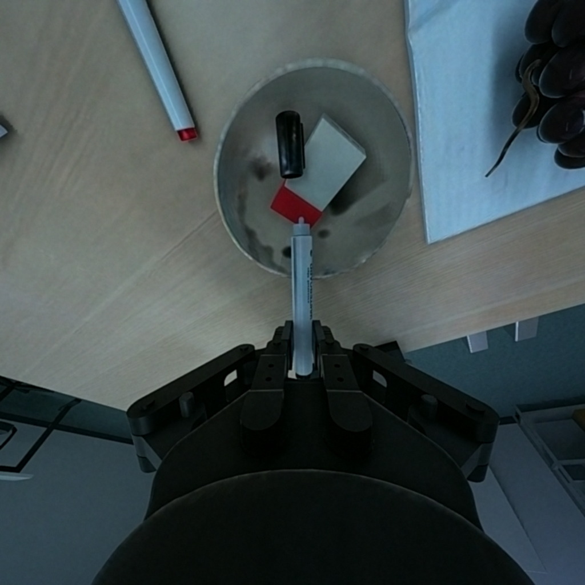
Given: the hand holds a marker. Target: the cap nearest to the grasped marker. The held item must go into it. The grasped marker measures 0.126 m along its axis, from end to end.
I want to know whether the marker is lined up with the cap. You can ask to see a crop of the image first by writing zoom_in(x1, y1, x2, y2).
zoom_in(230, 150, 370, 290)
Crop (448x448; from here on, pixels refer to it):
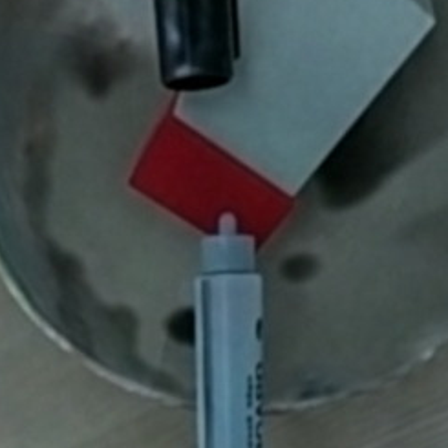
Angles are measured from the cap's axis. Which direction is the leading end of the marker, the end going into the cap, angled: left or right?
right
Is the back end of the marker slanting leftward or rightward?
It slants leftward.
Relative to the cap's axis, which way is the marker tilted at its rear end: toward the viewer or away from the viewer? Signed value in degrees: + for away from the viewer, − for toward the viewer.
-7
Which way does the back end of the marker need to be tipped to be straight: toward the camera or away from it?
The back end needs to be tipped away from the camera.
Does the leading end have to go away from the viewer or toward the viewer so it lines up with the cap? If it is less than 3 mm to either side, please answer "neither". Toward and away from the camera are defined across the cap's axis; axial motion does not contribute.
neither
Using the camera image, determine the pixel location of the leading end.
(227, 213)
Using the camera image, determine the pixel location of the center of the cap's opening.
(197, 83)
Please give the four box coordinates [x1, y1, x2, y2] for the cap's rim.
[166, 75, 229, 91]
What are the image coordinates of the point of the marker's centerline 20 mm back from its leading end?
(228, 307)
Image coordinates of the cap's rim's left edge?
(166, 86)
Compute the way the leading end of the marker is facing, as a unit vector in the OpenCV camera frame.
[-0.02, -0.98, -0.22]
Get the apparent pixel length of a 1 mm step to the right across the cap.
5.0
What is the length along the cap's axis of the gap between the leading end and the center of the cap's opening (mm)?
25
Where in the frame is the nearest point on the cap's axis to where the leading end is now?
(207, 214)
